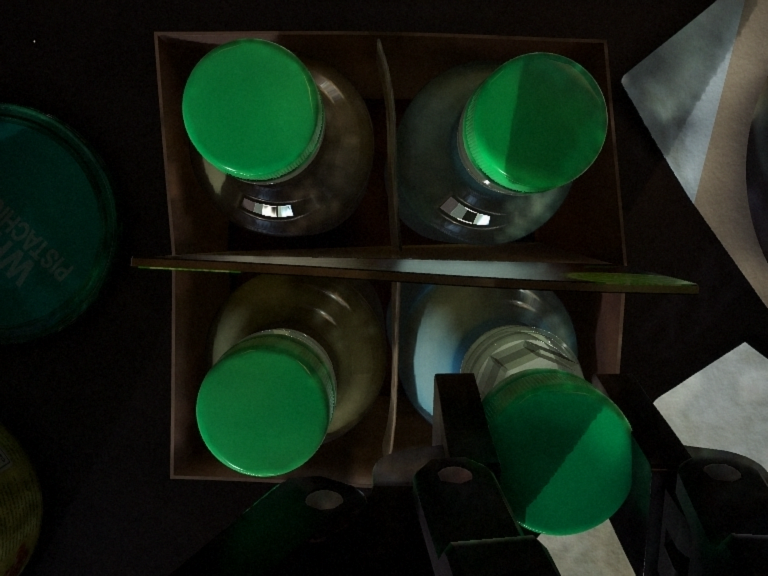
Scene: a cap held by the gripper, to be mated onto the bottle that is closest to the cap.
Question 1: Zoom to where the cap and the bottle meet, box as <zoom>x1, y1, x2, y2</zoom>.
<zoom>400, 300, 630, 530</zoom>
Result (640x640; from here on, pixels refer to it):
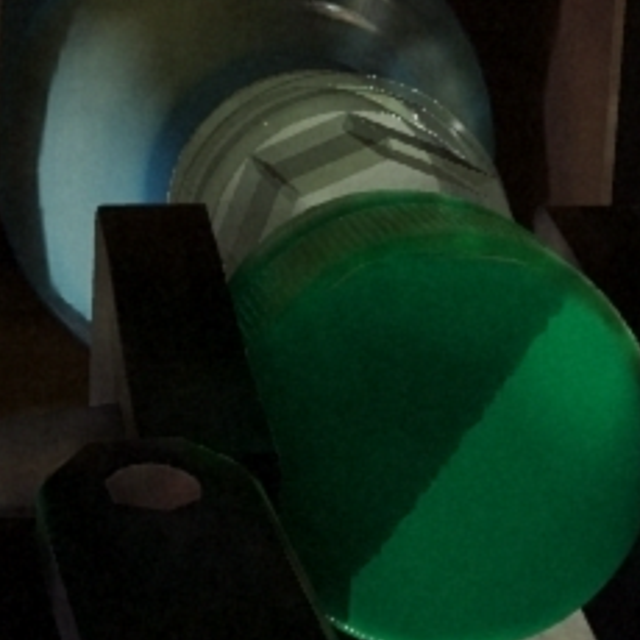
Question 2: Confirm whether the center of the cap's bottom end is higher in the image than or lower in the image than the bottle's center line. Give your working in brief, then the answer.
Leading end at [389, 379], bottle at [390, 288]
Gap along the axis ≈ 9.2 mm
Pushed straight on, it lands at [362, 348]
Its miss has a component of 59.9 px toward the bottom of the picture
Scale that way ≈ 14.39 px/mm
Offset = 59.9 / 14.39 = 4.2 mm
Answer: lower
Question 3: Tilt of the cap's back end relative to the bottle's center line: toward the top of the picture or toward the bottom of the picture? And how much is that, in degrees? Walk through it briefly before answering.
Leading end at [389, 379]
10 mm back along its center line: [421, 415]
If it were straight, that would be at [423, 416]
The difference has a component of 1.8 px toward the top of the picture
At about 16.16 px/mm, that's 1.8 / 16.16 = 0.1 mm
Its back end leans asin(0.1 / 10) = 1° that way, so its leading end points toward the bottom of the picture
Answer: up, 1 deg
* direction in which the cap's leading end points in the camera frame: [-0.02, -0.05, 1.00]
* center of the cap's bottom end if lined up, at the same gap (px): [419, 316]
